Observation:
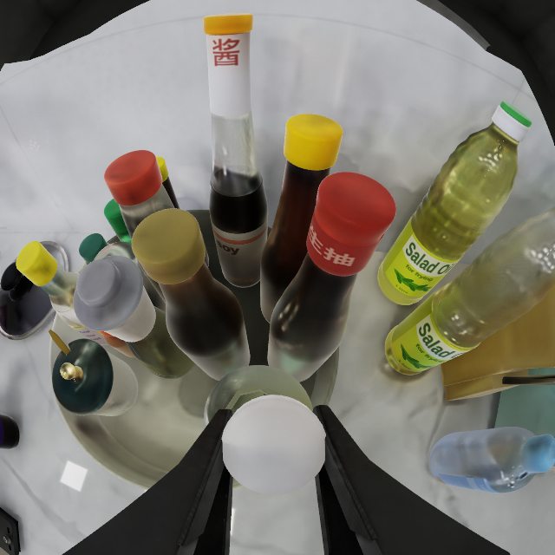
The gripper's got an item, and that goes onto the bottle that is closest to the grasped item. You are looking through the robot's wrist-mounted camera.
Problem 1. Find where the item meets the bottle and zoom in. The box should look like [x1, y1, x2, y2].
[190, 350, 360, 520]
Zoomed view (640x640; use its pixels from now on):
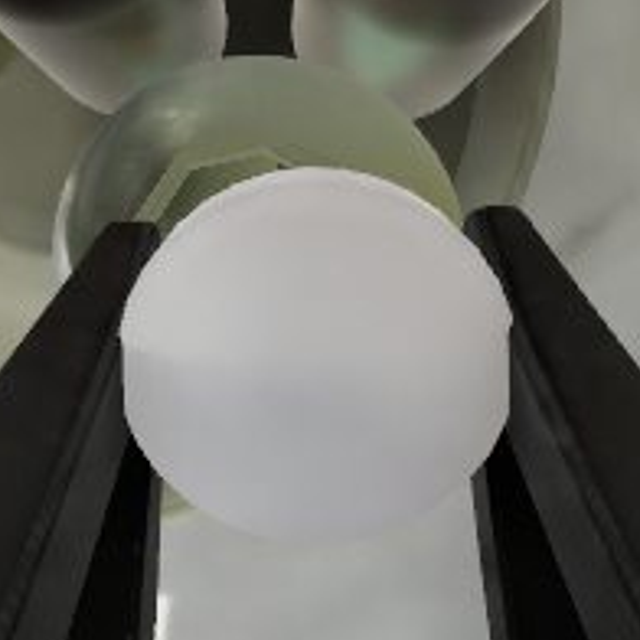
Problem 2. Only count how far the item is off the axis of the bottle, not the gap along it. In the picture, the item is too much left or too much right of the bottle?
Too much right
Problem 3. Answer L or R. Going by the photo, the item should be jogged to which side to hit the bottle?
L
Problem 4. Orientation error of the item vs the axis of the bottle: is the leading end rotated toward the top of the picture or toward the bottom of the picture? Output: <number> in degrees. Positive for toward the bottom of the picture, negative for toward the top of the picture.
-11
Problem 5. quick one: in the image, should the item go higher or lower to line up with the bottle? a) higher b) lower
a
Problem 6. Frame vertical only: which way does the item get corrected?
Toward the top
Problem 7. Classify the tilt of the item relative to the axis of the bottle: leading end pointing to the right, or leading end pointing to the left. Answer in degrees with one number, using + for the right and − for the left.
1
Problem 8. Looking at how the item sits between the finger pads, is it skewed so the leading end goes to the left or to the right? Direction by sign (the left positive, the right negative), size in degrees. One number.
1
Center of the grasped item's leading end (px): (315, 337)
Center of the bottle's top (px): (247, 246)
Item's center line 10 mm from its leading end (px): (318, 370)
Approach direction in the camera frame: [-0.05, 0.50, 0.86]
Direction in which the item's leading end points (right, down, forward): [-0.03, 0.32, 0.95]
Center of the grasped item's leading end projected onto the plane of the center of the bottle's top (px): (308, 323)
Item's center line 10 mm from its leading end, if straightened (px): (320, 346)
